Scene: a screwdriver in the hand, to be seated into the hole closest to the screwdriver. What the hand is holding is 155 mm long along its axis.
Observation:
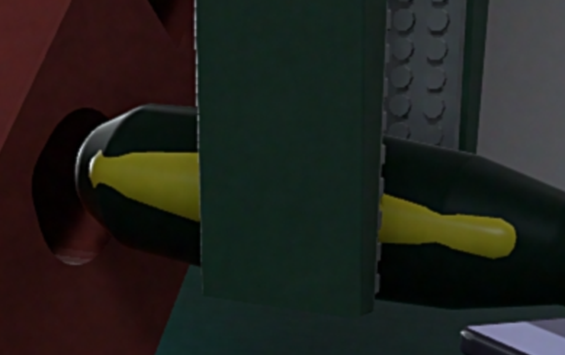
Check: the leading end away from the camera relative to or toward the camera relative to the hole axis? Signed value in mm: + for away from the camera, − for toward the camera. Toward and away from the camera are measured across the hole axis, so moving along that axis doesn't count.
-0.6

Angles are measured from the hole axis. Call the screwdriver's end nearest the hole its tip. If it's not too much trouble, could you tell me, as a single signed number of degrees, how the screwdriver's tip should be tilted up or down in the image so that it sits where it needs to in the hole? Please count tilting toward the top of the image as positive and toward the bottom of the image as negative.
-3°

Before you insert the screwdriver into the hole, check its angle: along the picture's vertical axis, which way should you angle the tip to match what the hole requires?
Down

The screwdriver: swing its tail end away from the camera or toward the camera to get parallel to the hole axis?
Away

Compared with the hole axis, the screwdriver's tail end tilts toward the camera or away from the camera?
Toward
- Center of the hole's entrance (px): [83, 186]
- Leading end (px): [95, 168]
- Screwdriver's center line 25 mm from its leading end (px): [226, 191]
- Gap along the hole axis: 2.4 mm
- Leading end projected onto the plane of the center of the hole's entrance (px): [83, 167]
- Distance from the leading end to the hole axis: 3.2 mm
